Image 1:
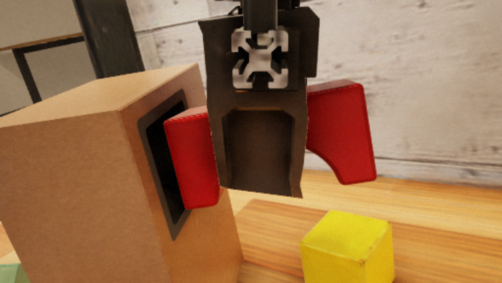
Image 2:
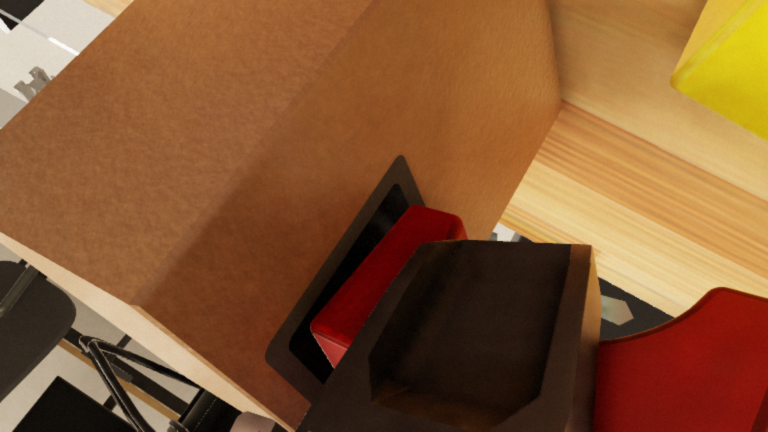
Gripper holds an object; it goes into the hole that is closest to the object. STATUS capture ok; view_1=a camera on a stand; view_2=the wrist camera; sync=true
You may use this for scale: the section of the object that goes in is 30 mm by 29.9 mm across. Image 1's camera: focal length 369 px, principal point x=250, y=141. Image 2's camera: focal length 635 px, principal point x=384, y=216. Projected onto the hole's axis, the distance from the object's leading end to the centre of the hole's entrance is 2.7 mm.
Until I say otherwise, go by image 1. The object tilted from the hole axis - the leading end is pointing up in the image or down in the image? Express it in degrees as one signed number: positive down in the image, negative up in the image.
3.8
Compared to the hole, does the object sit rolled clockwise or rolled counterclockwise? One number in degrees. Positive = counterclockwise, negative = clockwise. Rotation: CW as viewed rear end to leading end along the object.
-8.5
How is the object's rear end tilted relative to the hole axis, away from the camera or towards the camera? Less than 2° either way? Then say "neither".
Away
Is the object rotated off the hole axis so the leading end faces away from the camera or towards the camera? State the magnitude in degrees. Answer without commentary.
Towards, 4.5°
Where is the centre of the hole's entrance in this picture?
x=178, y=158
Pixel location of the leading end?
x=185, y=156
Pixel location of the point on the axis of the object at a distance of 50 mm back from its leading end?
x=327, y=129
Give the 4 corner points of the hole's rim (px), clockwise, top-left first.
x=144, y=129, x=182, y=99, x=202, y=179, x=174, y=227
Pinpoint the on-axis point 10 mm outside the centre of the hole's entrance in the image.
x=205, y=155
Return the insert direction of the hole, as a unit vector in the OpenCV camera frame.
[-0.97, 0.12, 0.21]
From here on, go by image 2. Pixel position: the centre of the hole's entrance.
x=377, y=306
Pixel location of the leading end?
x=387, y=313
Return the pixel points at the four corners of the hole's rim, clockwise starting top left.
x=396, y=179, x=442, y=278, x=359, y=421, x=285, y=346
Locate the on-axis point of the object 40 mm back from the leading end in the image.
x=600, y=404
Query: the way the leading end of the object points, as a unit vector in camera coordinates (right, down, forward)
[-0.76, -0.23, 0.61]
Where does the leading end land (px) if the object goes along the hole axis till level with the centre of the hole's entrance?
x=375, y=308
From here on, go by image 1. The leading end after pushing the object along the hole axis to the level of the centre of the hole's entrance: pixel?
x=178, y=156
